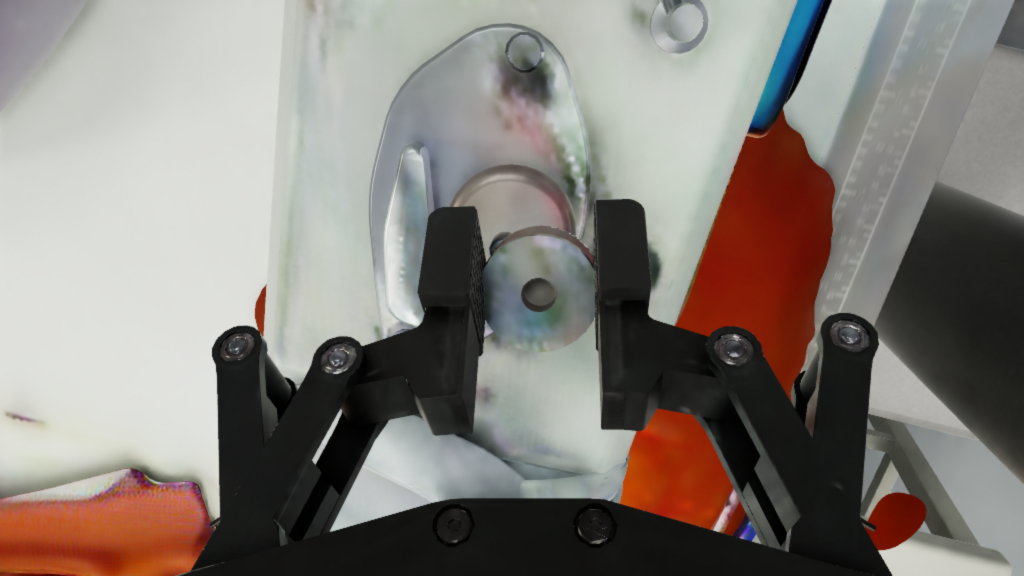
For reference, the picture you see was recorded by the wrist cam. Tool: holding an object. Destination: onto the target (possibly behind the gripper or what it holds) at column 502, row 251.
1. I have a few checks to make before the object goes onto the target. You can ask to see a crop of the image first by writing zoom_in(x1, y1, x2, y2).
zoom_in(470, 200, 660, 390)
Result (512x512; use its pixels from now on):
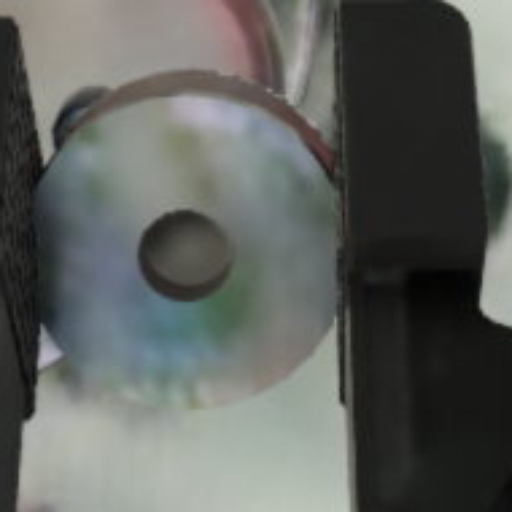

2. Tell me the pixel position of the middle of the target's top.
(88, 139)

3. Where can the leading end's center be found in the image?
(192, 222)

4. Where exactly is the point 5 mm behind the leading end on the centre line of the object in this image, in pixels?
(188, 243)

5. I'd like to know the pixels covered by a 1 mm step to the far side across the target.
13.2

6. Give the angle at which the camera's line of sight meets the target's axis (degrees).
18

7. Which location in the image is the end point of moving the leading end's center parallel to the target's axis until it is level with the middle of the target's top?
(197, 184)

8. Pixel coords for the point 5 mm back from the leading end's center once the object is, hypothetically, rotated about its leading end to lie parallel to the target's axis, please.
(189, 247)

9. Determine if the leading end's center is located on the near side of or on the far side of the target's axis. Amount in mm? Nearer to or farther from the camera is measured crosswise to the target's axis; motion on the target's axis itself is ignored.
1 mm to the far side

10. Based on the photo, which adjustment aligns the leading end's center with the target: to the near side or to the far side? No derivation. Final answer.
Near side

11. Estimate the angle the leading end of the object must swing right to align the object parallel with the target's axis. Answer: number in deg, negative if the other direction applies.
-1

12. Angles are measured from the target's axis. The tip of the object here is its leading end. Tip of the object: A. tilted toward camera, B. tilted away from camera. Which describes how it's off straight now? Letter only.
B

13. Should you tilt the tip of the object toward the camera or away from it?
toward
